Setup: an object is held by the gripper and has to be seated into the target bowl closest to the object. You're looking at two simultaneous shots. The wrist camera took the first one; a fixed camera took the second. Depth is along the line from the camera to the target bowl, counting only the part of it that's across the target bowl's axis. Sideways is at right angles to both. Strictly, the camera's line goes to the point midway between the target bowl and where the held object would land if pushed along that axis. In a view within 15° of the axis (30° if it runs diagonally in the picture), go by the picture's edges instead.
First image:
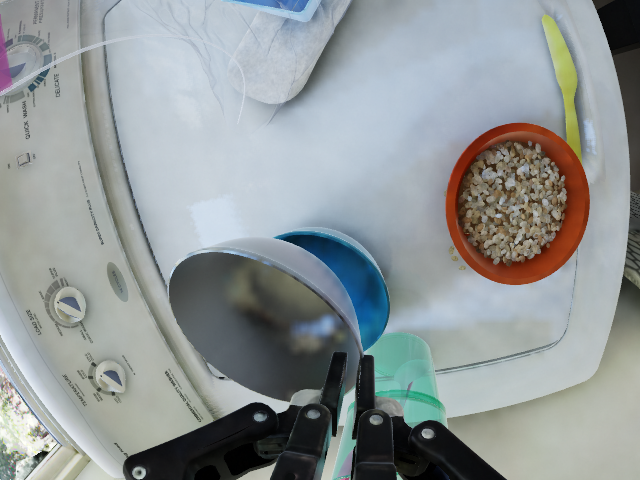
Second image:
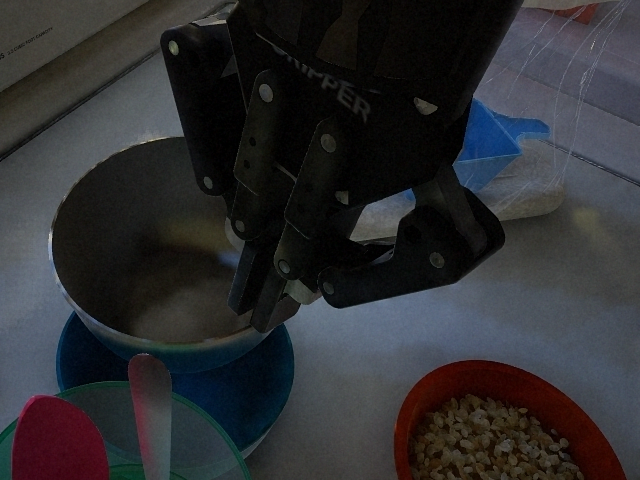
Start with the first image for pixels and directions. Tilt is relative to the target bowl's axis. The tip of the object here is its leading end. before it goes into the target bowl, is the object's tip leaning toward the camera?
yes

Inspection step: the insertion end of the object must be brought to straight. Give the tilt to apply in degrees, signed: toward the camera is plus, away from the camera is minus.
-9°

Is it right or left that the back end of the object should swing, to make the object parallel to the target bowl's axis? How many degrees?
0 deg

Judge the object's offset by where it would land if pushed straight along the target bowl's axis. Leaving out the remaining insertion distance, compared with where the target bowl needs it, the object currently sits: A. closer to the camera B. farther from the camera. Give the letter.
A

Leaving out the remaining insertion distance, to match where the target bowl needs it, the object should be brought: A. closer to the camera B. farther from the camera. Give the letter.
B

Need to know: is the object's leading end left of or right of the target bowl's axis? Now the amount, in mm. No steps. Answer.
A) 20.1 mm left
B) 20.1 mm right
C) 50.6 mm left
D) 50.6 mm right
A
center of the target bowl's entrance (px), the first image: [312, 304]
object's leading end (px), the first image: [286, 289]
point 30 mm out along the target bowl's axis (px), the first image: [300, 329]
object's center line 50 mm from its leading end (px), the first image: [253, 342]
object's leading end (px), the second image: [187, 302]
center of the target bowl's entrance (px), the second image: [179, 353]
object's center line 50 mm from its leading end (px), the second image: [176, 232]
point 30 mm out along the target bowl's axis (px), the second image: [183, 313]
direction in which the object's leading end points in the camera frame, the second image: [-0.04, 0.65, 0.76]
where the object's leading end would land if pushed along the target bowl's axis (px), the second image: [186, 316]
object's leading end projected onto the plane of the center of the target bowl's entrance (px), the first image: [291, 282]
